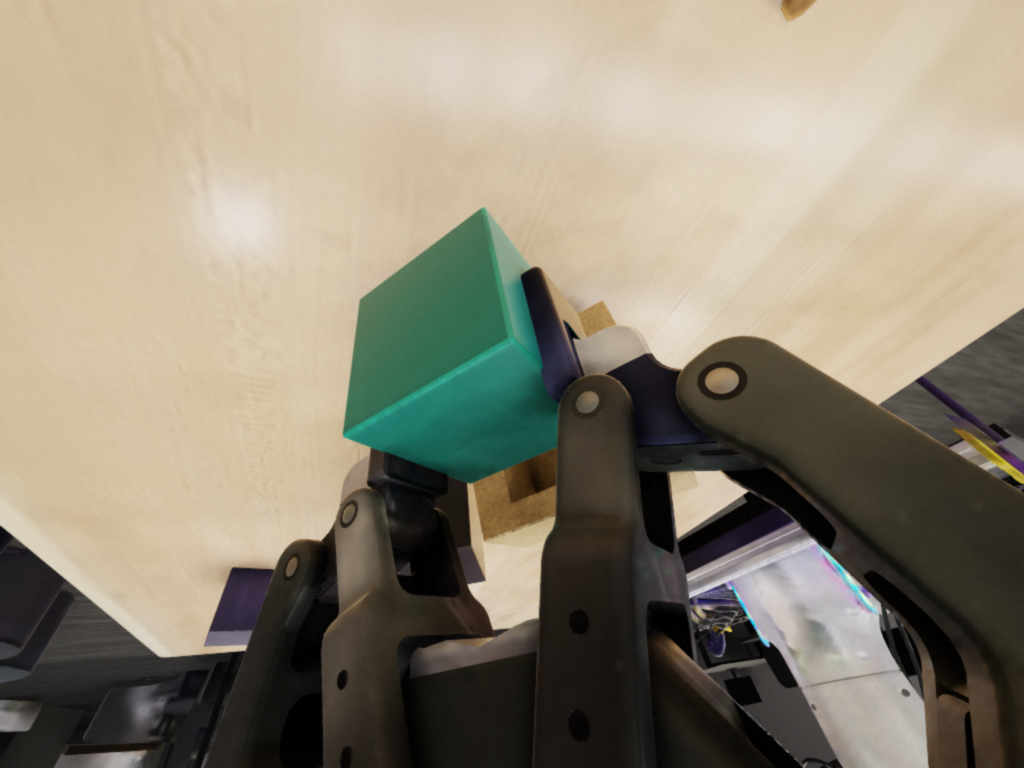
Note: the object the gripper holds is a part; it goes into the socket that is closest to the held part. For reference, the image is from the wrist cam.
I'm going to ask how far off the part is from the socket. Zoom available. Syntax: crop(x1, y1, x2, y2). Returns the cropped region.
crop(320, 220, 710, 610)
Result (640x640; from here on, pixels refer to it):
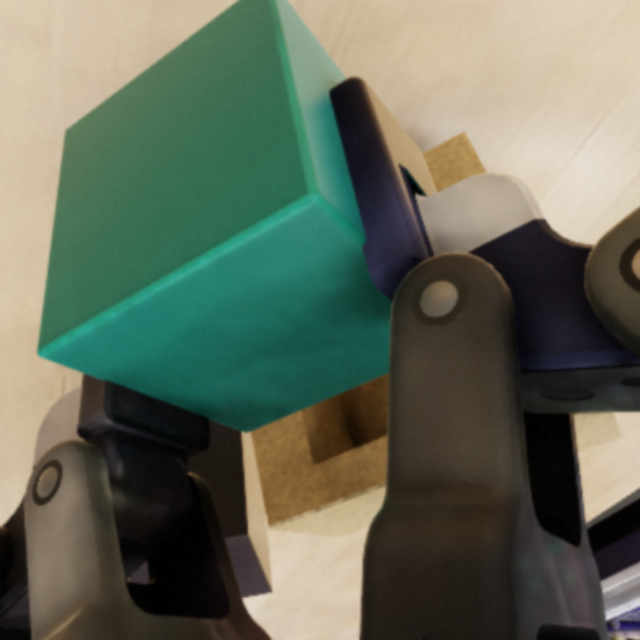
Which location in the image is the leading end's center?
(327, 285)
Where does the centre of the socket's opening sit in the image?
(376, 330)
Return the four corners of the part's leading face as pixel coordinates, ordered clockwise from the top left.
(228, 245), (401, 147), (469, 342), (246, 435)
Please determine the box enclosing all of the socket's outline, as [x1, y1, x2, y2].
[271, 207, 513, 465]
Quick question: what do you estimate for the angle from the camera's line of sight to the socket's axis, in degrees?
29°
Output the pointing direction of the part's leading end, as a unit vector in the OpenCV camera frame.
[0.53, 0.43, 0.73]
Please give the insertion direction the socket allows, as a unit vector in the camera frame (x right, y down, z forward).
[0.46, 0.39, 0.79]
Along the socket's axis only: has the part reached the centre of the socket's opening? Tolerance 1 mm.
No
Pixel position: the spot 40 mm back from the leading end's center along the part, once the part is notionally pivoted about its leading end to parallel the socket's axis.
(199, 178)
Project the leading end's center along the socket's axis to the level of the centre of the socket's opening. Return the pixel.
(383, 332)
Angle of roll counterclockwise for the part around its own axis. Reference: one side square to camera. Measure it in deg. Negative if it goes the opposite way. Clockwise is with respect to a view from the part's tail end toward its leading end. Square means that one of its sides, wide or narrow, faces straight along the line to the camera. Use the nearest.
-32
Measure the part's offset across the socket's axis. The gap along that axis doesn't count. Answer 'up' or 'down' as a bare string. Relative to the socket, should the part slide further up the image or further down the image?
up
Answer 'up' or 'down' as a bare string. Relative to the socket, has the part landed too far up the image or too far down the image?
down
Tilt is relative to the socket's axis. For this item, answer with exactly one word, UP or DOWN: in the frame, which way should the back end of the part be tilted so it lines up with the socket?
DOWN
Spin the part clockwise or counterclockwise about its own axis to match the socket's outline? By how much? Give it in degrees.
Counterclockwise, 3°
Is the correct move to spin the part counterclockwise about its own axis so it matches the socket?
Yes
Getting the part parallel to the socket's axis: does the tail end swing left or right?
Right
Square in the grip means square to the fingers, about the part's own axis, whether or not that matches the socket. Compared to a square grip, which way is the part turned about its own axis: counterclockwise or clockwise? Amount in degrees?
Clockwise, 1°
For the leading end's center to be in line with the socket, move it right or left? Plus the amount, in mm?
Left, 1.9 mm
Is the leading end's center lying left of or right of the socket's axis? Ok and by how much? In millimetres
Right, 1.9 mm
